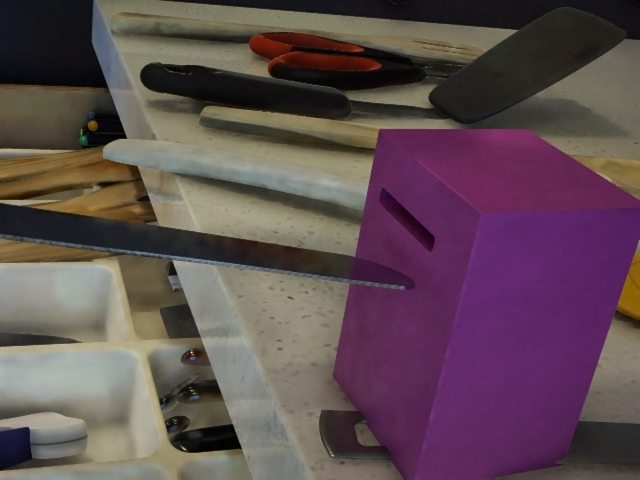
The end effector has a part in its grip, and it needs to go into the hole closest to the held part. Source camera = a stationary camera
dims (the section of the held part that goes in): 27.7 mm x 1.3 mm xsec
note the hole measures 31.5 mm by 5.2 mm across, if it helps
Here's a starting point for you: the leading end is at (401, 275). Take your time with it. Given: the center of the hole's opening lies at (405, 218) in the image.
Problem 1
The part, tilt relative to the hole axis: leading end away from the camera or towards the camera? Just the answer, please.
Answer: away
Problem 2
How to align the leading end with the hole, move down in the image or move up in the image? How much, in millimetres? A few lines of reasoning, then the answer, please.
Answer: Leading end at (401, 275), hole at (405, 218)
Gap along the axis ≈ 6.5 mm
Pushed straight in, it lands at (423, 273)
Its miss has a component of 55.8 px down in the image
Scale that way ≈ 3.76 px/mm
Offset = 55.8 / 3.76 = 14.8 mm
Answer: up, 14.8 mm
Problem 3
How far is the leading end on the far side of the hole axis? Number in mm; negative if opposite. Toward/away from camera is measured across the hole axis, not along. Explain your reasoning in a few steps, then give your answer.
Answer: Leading end at (401, 275), hole at (405, 218)
Gap along the axis ≈ 6.5 mm
Pushed straight in, it lands at (423, 273)
Its miss has a component of 14.7 px towards the camera
Scale that way ≈ 1.9 px/mm
Offset = 14.7 / 1.9 = 7.7 mm
Answer: -7.7
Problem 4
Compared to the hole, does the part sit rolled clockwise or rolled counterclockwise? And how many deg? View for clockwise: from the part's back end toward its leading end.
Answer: counterclockwise, 11°
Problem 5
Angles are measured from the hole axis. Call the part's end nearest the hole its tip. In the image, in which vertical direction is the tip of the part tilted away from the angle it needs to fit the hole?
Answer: Down
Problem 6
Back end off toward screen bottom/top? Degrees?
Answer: Toward screen top, 9°
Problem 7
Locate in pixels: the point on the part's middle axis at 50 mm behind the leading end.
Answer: (235, 252)
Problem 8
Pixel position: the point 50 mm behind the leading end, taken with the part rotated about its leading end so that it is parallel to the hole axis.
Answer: (217, 288)
